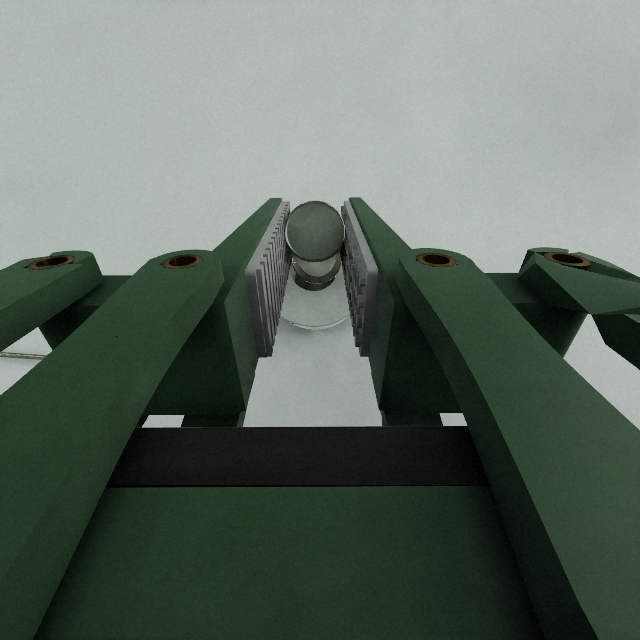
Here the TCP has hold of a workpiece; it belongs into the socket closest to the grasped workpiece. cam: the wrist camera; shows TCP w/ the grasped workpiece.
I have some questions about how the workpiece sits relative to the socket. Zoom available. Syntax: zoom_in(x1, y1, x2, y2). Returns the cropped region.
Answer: zoom_in(230, 150, 420, 340)
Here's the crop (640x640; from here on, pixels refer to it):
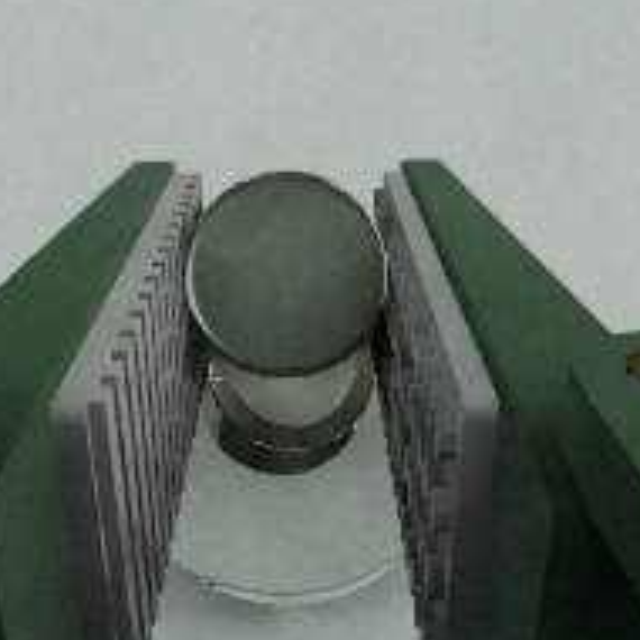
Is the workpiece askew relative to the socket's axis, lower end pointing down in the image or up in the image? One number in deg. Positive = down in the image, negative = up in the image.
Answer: -8
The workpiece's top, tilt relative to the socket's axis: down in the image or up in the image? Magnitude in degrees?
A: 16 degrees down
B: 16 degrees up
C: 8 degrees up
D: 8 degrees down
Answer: D
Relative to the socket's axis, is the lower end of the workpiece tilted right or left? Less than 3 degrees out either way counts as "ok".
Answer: ok
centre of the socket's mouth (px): (281, 393)
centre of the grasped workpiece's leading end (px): (292, 366)
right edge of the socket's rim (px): (364, 393)
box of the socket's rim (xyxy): [199, 312, 364, 475]
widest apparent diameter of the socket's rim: 165 px
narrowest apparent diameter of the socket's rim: 161 px
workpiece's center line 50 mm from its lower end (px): (288, 305)
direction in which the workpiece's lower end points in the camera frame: [0.00, -0.07, 1.00]
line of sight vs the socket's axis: 14 degrees
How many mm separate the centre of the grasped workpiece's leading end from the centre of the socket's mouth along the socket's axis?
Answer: Hard to tell from nearly end-on: probably 2 to 21 mm. A side view would settle it.
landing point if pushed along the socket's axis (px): (294, 393)
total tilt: 8 degrees
